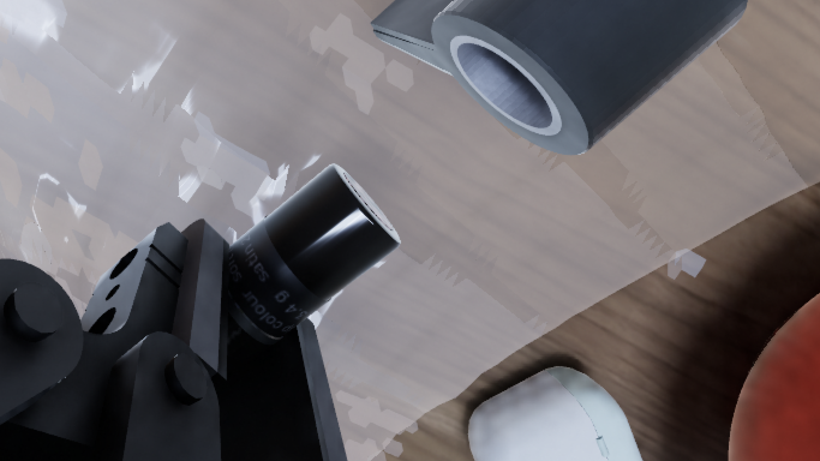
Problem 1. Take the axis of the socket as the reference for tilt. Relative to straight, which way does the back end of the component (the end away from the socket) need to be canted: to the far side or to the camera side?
Camera side
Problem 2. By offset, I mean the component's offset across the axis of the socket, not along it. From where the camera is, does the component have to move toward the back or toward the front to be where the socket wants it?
back
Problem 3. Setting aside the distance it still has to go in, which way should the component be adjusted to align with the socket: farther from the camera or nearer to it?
Farther
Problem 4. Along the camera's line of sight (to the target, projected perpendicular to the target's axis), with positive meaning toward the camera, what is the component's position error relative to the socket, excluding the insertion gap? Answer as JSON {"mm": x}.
{"mm": 4}
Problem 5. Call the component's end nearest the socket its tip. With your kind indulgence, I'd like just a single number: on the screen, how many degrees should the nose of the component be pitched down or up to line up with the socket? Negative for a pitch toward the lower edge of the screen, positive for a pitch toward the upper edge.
+3°
